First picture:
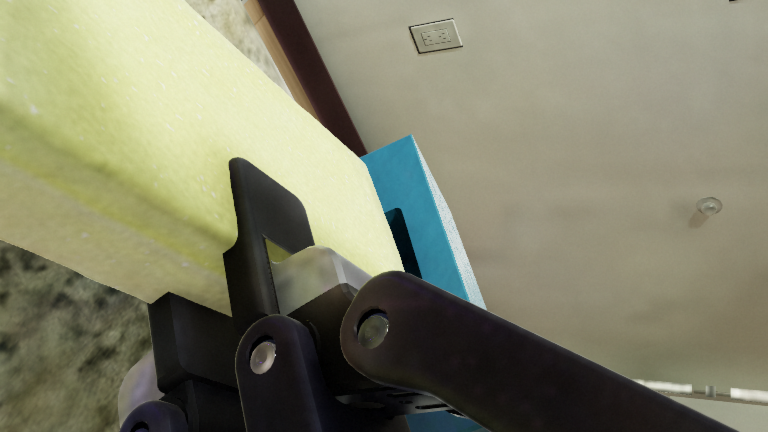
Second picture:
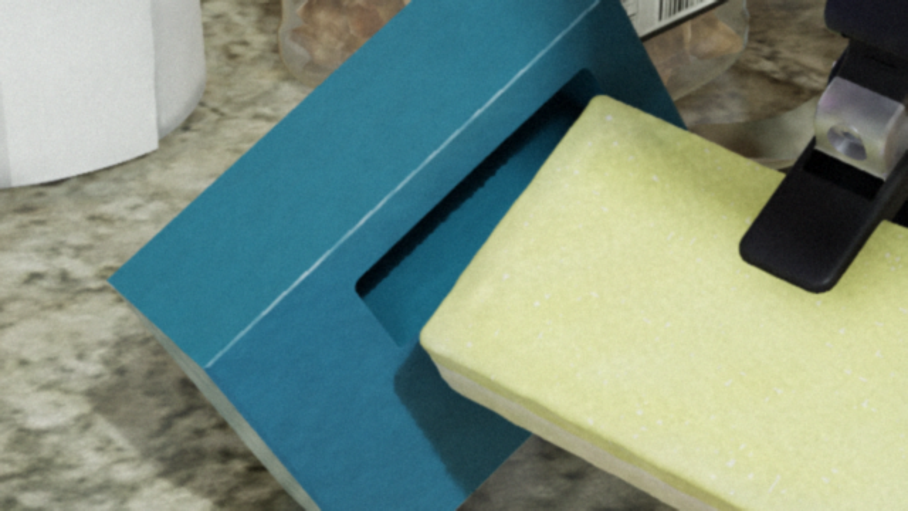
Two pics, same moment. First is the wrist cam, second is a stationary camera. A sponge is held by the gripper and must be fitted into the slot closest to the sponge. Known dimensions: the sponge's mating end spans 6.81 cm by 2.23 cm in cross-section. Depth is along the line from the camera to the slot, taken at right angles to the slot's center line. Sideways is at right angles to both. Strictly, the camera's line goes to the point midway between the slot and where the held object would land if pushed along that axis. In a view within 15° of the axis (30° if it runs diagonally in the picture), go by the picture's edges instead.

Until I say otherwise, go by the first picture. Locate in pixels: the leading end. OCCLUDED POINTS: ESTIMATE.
(367, 270)
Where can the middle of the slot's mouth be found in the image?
(386, 298)
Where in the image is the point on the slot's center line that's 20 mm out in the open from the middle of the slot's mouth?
(356, 255)
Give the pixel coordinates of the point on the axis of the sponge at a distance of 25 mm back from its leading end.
(315, 233)
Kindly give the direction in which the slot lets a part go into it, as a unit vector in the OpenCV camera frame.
[0.40, 0.65, 0.65]
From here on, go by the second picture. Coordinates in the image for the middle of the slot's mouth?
(492, 207)
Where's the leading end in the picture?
(518, 235)
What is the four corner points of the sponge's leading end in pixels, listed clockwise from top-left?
(594, 87), (618, 145), (442, 384), (411, 332)
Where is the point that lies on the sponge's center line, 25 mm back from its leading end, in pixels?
(614, 280)
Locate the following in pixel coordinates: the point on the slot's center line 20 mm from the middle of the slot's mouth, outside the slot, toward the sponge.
(548, 245)
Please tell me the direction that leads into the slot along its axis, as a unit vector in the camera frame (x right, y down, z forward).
[-0.57, -0.42, 0.71]
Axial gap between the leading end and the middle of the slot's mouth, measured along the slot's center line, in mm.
11.5 mm
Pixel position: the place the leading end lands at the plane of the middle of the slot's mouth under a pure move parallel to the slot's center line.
(487, 213)
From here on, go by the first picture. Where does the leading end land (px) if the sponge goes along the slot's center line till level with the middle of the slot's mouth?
(384, 294)
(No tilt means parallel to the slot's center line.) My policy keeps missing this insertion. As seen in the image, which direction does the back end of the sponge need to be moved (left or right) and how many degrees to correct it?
Right, 13.3 degrees
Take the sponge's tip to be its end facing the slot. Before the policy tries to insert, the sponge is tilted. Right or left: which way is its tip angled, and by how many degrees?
Right, 13.3 degrees
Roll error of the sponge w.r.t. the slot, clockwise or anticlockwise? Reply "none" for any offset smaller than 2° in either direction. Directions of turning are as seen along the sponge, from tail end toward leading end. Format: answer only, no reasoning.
none
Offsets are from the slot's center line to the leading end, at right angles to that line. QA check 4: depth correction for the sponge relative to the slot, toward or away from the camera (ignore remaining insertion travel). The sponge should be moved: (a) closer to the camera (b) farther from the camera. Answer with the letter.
a
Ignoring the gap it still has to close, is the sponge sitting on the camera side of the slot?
No
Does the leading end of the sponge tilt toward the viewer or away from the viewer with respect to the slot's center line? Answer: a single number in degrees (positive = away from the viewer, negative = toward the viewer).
+8.6
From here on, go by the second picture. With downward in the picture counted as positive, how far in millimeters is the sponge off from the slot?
+1.8 mm
